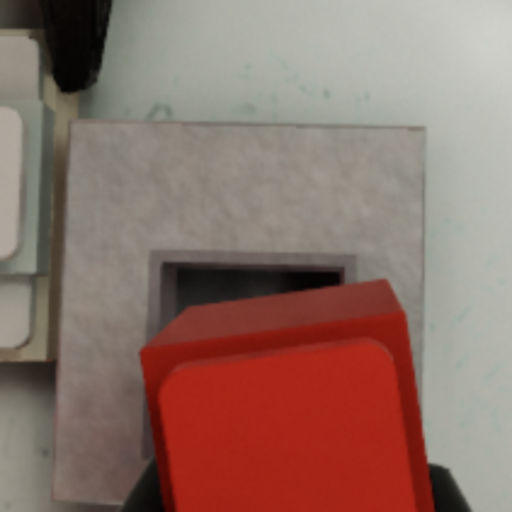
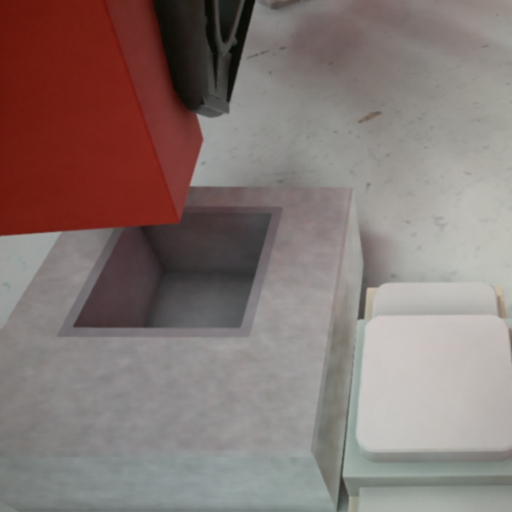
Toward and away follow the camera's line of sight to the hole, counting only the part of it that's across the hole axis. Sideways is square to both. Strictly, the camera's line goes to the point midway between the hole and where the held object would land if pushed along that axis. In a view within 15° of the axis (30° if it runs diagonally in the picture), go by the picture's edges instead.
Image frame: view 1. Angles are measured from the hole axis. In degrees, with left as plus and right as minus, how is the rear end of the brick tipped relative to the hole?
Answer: +2°

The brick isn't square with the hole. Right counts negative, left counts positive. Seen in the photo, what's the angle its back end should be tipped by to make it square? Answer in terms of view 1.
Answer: -2°

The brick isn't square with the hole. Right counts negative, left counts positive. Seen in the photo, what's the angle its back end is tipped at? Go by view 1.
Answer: 2°

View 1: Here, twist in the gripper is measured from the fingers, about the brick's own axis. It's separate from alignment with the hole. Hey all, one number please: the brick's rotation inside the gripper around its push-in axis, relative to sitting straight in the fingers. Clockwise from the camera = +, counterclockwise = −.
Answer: -10°

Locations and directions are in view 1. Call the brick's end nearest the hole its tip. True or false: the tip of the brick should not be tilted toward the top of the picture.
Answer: True

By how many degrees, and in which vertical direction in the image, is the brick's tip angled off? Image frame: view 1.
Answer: 8° up

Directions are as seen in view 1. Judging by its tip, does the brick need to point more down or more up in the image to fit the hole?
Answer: down

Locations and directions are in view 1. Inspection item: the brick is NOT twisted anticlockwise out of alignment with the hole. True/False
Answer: False

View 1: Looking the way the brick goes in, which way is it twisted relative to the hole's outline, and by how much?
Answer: Counterclockwise, 10°

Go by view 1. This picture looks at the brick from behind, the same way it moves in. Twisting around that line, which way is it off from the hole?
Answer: Counterclockwise.

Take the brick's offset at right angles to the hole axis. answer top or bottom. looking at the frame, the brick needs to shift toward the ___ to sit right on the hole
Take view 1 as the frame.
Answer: top

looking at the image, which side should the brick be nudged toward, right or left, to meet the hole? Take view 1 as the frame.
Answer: left

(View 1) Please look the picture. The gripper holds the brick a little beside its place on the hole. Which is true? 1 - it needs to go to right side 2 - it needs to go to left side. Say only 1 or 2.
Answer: 2

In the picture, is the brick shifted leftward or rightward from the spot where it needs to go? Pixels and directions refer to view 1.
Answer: It's shifted rightward.
